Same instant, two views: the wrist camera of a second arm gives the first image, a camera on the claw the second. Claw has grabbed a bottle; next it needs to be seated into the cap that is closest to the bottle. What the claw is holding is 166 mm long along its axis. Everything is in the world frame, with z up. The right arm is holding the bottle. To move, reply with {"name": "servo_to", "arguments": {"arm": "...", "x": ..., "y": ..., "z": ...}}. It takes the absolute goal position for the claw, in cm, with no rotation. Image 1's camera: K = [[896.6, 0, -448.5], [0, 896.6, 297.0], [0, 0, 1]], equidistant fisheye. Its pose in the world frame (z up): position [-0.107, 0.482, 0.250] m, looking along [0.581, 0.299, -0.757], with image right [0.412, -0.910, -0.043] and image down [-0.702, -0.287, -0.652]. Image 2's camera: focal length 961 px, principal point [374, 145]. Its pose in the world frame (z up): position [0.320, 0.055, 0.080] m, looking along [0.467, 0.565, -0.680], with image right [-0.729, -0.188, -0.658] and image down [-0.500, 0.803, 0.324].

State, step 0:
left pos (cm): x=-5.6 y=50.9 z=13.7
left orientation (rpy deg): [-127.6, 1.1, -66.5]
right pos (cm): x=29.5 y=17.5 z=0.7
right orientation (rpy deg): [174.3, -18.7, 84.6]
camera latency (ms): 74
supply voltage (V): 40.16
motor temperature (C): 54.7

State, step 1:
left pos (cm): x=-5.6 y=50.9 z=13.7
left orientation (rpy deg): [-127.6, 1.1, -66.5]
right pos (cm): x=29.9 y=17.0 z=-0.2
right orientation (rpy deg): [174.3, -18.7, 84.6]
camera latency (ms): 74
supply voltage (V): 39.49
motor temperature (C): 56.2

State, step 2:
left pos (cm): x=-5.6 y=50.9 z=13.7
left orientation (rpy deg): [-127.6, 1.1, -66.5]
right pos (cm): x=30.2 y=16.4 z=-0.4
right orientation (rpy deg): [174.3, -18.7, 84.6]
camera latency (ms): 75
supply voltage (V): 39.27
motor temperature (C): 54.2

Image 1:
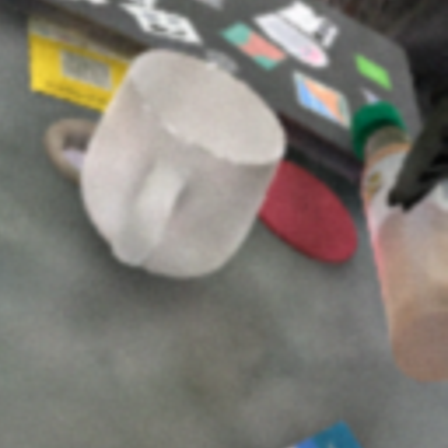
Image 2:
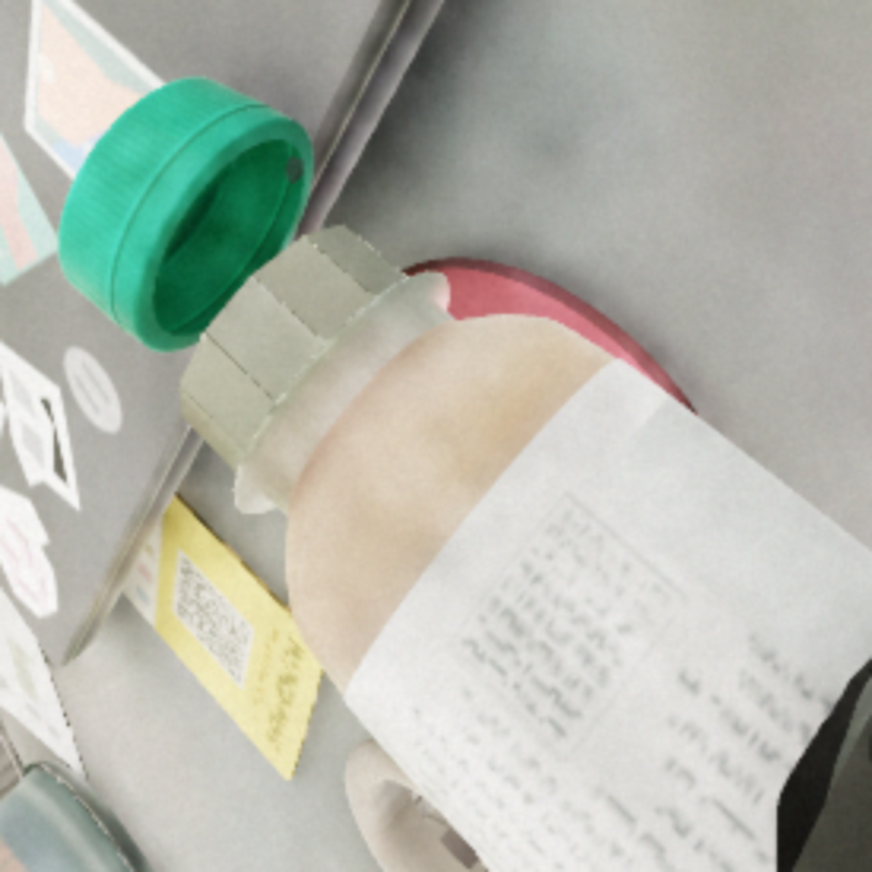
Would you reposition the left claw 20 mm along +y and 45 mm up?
{"name": "servo_to", "arguments": {"arm": "left", "x": -5.6, "y": 52.9, "z": 18.2}}
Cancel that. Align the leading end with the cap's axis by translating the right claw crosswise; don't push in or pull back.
{"name": "servo_to", "arguments": {"arm": "right", "x": 30.3, "y": 16.2, "z": -1.2}}
